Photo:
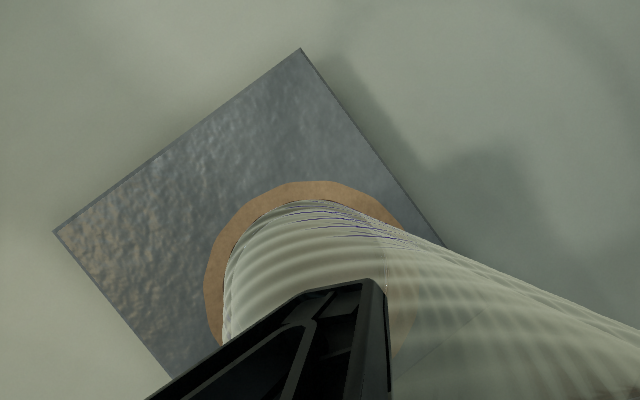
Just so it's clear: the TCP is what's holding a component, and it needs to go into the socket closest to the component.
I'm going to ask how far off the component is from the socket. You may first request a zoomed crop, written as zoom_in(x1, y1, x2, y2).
zoom_in(160, 50, 510, 400)
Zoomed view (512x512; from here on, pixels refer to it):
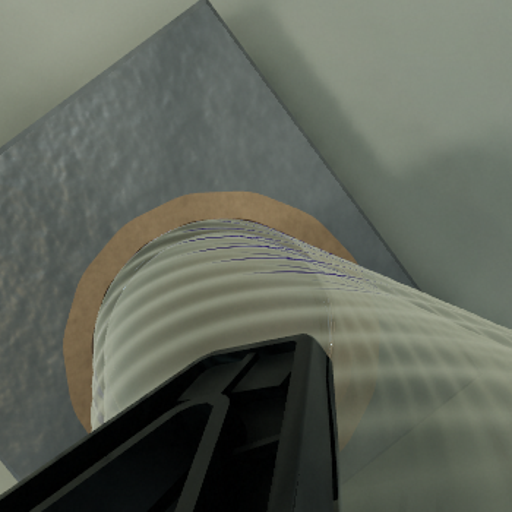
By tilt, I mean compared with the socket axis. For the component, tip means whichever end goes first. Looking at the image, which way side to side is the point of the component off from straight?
Left
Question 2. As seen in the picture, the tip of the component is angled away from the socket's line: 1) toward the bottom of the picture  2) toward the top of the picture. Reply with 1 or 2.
2
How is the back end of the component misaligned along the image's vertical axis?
Tilted down
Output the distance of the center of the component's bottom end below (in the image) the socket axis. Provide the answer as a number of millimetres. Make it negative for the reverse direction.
-3.8
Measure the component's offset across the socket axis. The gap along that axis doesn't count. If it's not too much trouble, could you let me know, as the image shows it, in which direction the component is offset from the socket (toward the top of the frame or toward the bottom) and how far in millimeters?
Toward the top of the frame, 3.8 mm
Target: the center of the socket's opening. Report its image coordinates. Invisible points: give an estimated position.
(225, 349)
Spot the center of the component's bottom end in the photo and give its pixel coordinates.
(217, 338)
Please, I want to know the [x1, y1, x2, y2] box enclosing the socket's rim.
[93, 219, 353, 478]
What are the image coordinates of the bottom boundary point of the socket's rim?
(225, 480)
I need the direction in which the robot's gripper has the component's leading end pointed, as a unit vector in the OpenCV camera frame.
[-0.23, -0.20, 0.95]
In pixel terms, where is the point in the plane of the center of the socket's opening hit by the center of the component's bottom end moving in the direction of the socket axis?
(215, 333)
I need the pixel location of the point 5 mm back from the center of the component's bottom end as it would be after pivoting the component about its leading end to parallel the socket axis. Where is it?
(219, 341)
